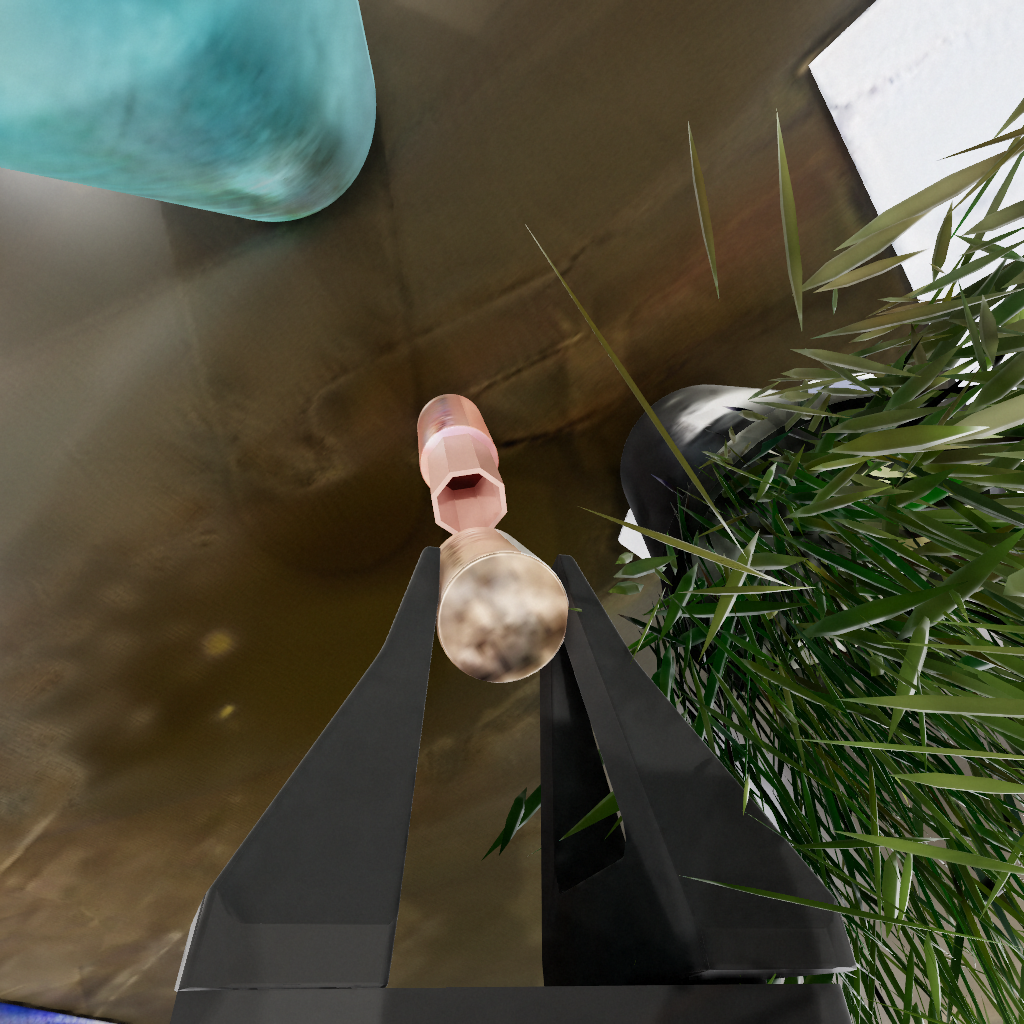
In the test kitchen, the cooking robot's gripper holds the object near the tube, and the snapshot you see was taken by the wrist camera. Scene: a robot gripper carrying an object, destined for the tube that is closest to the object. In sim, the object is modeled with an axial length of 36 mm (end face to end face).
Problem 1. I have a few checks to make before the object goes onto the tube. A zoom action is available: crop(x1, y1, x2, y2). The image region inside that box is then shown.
crop(310, 340, 680, 710)
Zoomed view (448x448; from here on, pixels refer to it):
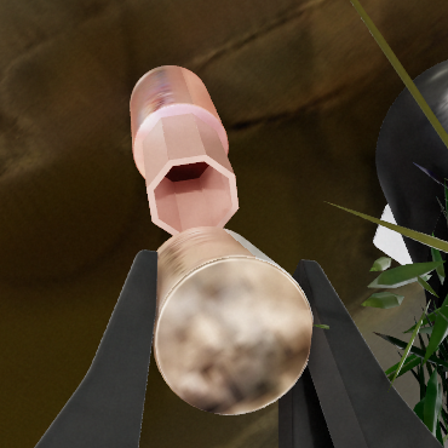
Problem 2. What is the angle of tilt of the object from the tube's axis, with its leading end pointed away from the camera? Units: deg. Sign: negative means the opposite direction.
17
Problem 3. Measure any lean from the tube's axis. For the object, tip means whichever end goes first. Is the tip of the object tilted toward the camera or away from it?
away
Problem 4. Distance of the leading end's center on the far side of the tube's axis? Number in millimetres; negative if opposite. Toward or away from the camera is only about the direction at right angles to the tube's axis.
13.1
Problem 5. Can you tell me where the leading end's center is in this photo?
[205, 288]
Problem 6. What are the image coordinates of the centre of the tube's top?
[193, 198]
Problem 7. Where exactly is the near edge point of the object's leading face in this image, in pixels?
[190, 227]
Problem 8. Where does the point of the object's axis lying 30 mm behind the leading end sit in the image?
[229, 327]
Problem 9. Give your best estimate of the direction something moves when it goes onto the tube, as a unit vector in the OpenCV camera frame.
[-0.16, -0.40, 0.90]
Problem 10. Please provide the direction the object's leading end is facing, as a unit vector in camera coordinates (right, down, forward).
[-0.19, -0.11, 0.98]
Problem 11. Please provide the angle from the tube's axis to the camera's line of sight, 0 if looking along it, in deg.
24°
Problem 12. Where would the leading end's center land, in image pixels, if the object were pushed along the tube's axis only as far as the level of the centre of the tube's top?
[197, 251]
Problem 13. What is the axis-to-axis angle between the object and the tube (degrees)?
18°
